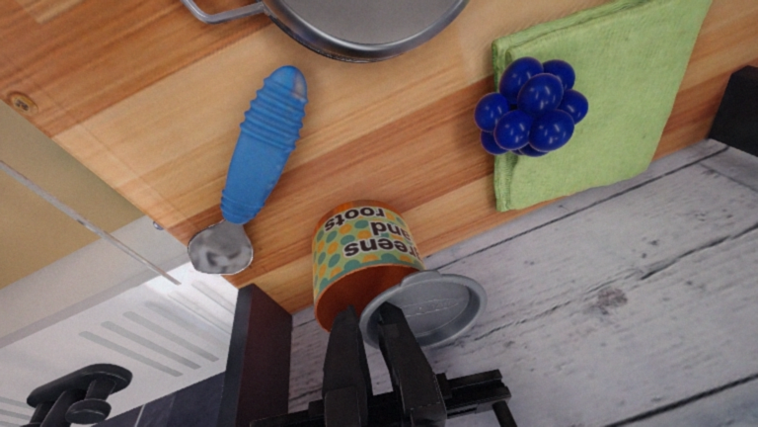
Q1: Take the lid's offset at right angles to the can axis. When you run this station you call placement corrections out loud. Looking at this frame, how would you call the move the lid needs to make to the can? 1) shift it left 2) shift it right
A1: 1
